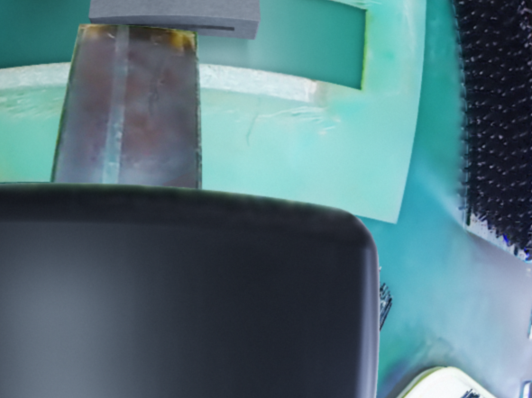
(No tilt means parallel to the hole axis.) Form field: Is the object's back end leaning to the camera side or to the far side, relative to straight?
The back end leans 16.9° to the camera side.
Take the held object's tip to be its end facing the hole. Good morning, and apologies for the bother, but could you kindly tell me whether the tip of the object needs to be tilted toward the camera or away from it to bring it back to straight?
Toward
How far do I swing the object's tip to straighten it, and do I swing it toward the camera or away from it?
16.9°, toward the camera
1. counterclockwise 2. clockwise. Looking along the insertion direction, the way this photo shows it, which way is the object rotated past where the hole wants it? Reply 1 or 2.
2
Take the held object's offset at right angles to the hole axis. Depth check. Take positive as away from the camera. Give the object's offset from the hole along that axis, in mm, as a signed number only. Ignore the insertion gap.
+3.1
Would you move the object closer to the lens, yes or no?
Yes
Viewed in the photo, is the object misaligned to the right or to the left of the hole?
Left
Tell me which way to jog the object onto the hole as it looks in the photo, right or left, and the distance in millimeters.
Right, 20.6 millimeters
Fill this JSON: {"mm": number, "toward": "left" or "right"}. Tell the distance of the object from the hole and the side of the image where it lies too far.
{"mm": 20.6, "toward": "left"}
